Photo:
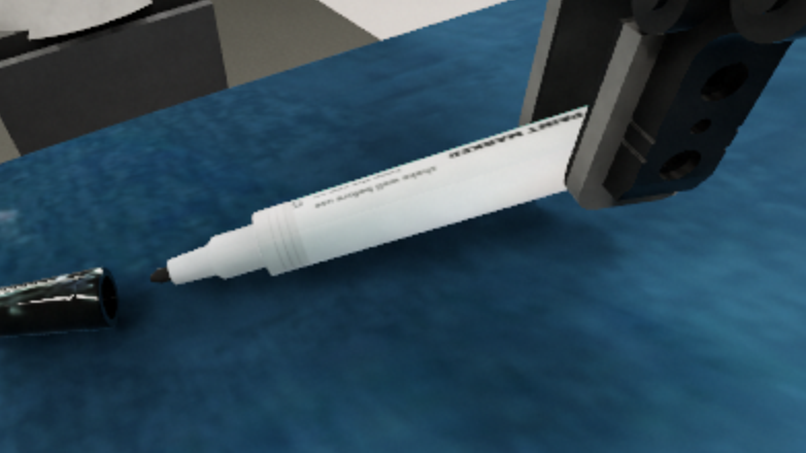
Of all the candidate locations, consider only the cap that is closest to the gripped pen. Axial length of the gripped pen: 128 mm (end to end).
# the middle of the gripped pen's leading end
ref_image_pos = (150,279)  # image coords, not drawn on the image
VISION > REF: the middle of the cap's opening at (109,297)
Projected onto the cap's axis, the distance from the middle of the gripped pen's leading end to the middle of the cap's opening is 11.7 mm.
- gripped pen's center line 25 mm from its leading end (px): (239,251)
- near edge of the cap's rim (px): (102,298)
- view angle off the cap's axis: 71.5°
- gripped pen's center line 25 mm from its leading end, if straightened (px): (244,265)
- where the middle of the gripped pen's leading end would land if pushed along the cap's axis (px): (108,285)

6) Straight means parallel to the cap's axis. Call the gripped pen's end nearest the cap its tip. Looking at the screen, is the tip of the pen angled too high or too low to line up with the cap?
Too low

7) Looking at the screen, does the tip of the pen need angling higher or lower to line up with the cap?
Higher

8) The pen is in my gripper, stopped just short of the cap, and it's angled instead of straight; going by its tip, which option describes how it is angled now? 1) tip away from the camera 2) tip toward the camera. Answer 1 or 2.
1

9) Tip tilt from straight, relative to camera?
8.0° away from the camera.
